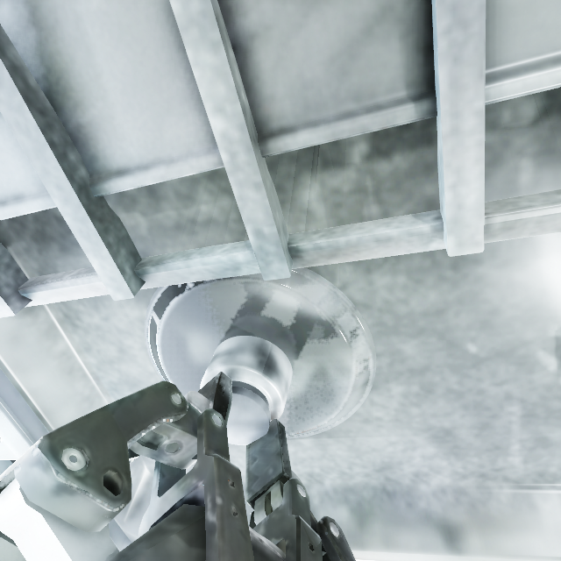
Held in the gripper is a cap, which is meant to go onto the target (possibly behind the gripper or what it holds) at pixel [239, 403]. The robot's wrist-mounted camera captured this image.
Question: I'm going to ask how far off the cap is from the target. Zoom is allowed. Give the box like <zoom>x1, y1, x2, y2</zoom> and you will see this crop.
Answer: <zoom>180, 350, 300, 470</zoom>
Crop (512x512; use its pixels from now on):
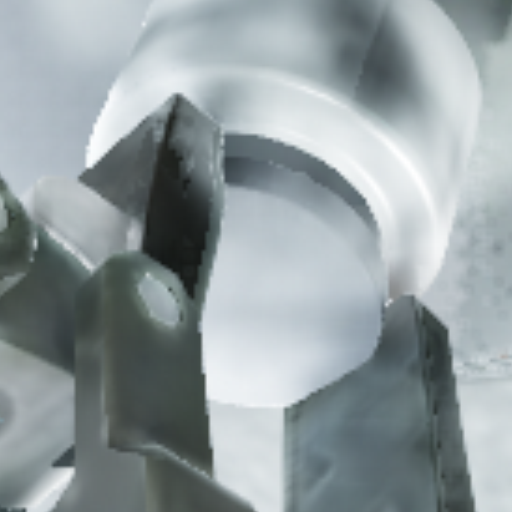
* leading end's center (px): (245, 265)
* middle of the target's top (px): (254, 228)
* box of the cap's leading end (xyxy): [104, 150, 388, 371]
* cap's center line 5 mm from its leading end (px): (235, 297)
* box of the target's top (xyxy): [123, 126, 389, 323]
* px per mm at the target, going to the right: 8.4
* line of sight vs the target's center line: 51°
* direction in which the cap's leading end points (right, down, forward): [0.14, -0.43, 0.89]
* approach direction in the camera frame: [0.19, -0.48, 0.86]
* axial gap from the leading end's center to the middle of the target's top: 2.2 mm
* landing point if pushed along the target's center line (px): (251, 250)
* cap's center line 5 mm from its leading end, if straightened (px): (233, 299)
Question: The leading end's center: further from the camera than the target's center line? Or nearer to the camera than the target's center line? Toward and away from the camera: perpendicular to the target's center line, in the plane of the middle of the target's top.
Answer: further
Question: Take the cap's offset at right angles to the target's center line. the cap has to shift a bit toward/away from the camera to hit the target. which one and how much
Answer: toward, 4.0 mm
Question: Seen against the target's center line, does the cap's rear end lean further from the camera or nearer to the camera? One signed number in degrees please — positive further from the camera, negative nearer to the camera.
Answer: -4
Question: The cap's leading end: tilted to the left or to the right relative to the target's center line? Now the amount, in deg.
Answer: left, 1°
